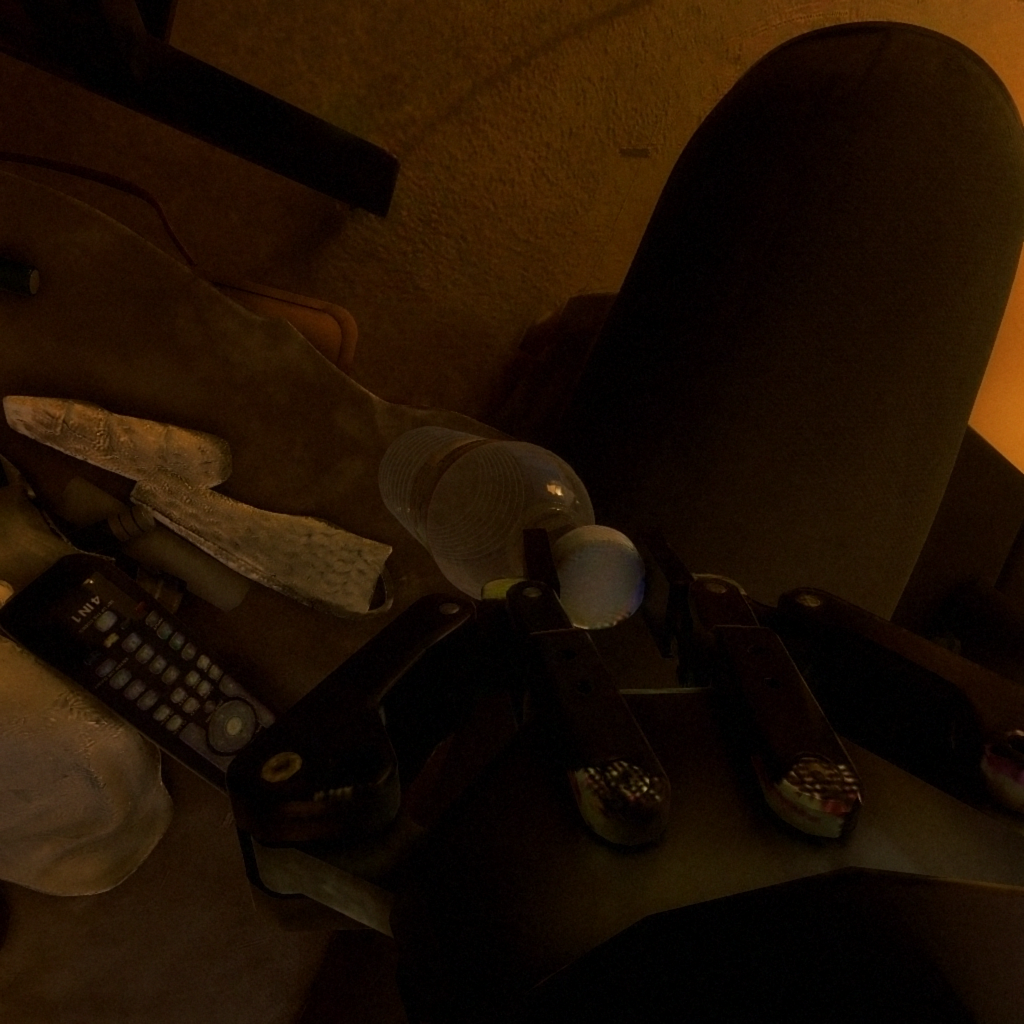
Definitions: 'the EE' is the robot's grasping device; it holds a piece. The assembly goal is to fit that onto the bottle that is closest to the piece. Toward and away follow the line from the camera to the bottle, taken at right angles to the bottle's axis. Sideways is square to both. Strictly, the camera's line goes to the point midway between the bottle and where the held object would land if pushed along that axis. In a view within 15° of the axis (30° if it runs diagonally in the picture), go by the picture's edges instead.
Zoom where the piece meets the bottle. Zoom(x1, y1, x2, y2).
zoom(490, 470, 660, 640)
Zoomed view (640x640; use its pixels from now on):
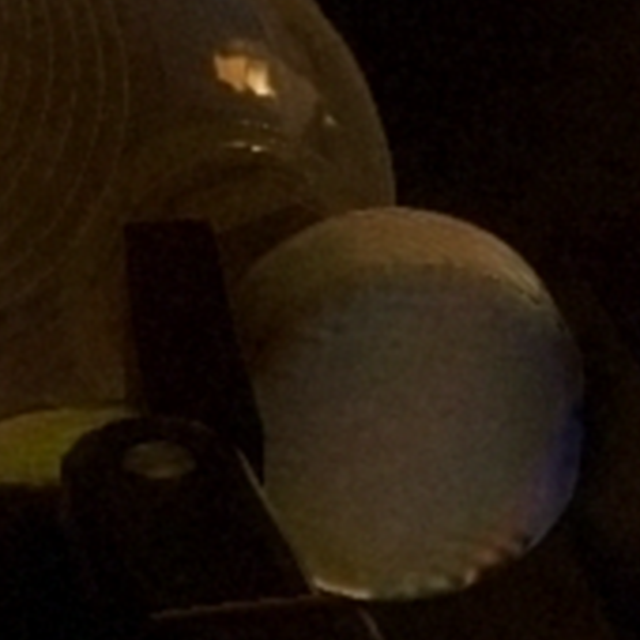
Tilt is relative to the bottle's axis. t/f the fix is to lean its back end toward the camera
false
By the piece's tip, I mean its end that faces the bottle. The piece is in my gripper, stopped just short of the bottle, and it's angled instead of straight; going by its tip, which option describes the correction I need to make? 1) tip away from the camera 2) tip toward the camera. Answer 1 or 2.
2
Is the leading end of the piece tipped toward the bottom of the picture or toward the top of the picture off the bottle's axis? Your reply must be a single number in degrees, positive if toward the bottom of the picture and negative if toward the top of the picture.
-17
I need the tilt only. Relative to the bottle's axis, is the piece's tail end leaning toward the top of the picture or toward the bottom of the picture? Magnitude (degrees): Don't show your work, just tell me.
17° down
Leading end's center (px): (382, 379)
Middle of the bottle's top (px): (284, 320)
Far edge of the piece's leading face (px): (523, 472)
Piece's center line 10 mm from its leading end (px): (405, 436)
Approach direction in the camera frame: [-0.38, -0.19, 0.91]
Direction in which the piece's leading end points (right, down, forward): [-0.04, -0.34, 0.94]
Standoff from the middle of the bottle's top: 17.1 mm
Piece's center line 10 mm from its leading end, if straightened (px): (449, 417)
